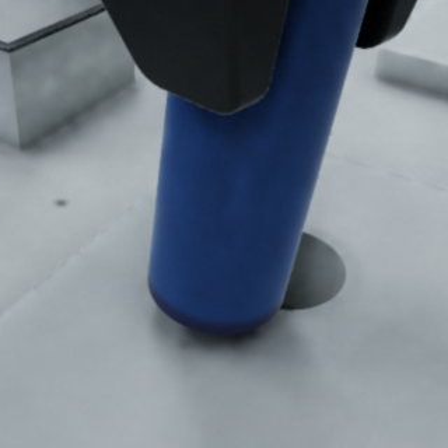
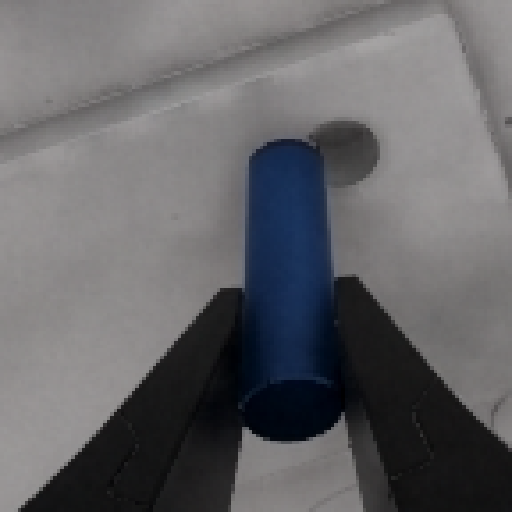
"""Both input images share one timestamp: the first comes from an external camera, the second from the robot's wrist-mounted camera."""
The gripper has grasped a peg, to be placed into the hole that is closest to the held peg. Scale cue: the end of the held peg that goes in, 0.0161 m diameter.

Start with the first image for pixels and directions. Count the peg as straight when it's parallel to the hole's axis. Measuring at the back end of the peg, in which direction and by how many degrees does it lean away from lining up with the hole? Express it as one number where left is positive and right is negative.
-5°

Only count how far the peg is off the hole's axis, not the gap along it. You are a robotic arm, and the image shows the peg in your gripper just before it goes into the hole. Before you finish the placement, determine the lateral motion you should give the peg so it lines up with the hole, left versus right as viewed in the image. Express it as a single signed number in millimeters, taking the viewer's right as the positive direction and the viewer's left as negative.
+7.7 mm

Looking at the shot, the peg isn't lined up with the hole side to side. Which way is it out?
Left

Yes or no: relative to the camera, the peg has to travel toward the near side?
No

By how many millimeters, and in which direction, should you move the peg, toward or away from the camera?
8.8 mm away from the camera

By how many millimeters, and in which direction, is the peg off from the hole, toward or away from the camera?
8.8 mm toward the camera

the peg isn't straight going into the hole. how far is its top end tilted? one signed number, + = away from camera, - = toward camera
-5°

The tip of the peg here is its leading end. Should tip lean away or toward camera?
toward

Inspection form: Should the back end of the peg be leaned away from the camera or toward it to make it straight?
The back end should be leaned 5° away from the camera.
